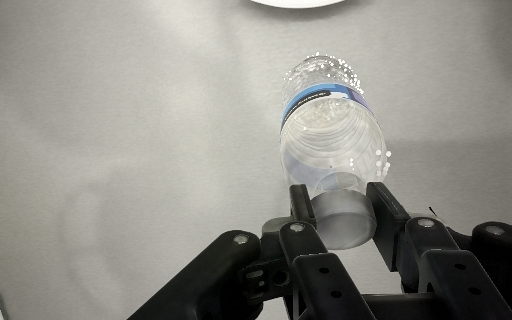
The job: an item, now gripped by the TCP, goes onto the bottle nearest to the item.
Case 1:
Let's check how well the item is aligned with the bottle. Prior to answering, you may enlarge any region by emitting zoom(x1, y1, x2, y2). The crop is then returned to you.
zoom(270, 140, 380, 250)
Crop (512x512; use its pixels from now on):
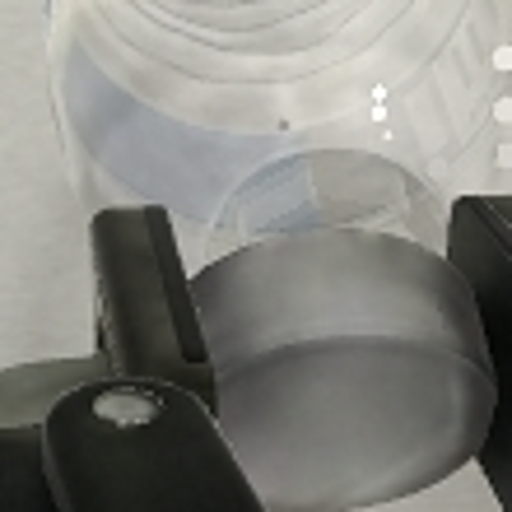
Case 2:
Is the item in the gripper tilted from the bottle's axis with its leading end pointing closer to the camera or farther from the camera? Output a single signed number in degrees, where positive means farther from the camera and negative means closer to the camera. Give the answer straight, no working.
-21
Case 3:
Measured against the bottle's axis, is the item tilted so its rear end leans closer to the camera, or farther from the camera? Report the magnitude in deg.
21° farther
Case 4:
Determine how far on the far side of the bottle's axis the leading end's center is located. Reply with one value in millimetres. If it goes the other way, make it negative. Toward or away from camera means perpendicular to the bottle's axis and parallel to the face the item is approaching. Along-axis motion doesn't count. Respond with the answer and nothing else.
-4.9
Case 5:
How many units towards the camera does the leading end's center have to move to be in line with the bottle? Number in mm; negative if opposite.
-4.9
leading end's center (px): [312, 323]
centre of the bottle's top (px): [337, 300]
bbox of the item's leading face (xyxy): [154, 223, 474, 411]
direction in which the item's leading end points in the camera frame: [-0.01, -0.73, 0.69]
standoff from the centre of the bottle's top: 10.5 mm
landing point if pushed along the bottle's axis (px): [301, 264]
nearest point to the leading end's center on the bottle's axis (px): [350, 361]
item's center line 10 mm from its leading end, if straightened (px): [324, 386]
